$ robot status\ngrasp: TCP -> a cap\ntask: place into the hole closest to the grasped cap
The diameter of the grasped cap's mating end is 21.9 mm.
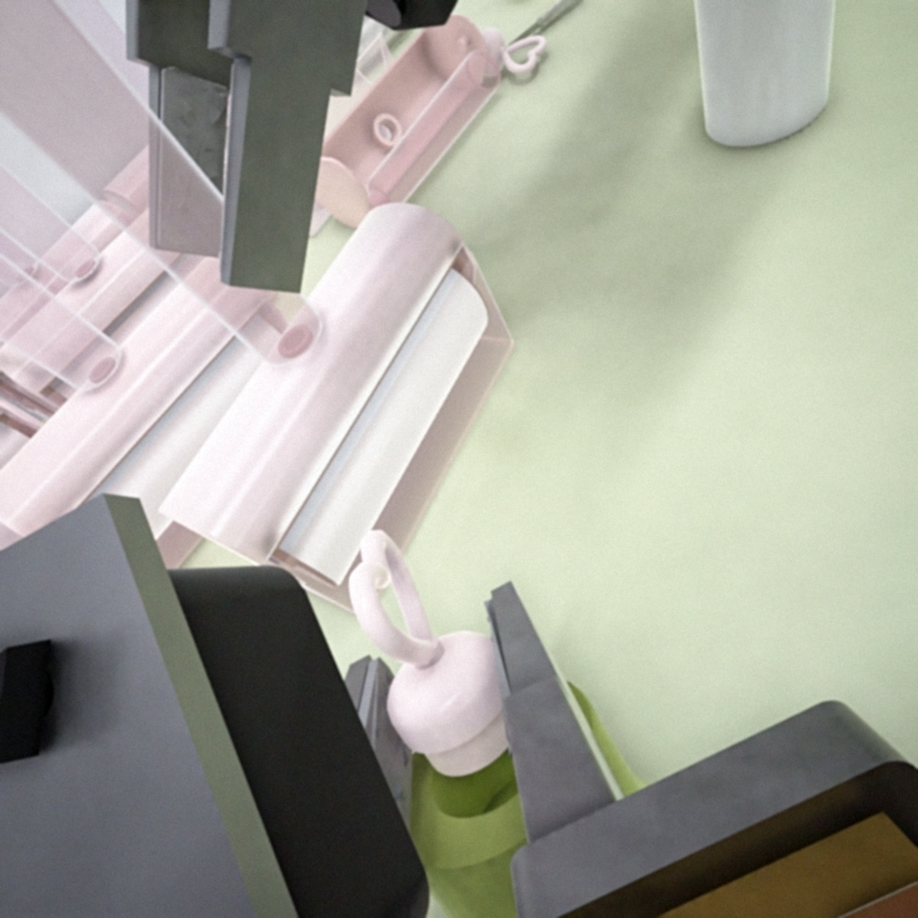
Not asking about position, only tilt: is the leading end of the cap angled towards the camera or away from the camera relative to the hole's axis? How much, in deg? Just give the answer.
3° away
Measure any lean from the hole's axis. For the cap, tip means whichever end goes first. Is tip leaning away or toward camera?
away
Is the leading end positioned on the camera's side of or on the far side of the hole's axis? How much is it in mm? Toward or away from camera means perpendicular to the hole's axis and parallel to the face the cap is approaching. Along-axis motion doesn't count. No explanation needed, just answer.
5 mm to the far side
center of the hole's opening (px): [488, 756]
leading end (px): [475, 730]
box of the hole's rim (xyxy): [430, 706, 548, 818]
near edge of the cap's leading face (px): [494, 760]
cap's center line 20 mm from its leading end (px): [420, 643]
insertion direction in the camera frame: [0.50, 0.85, 0.18]
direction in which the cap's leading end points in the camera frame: [0.48, 0.85, 0.22]
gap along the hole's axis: 3 mm
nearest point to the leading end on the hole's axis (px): [481, 745]
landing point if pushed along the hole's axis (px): [482, 741]
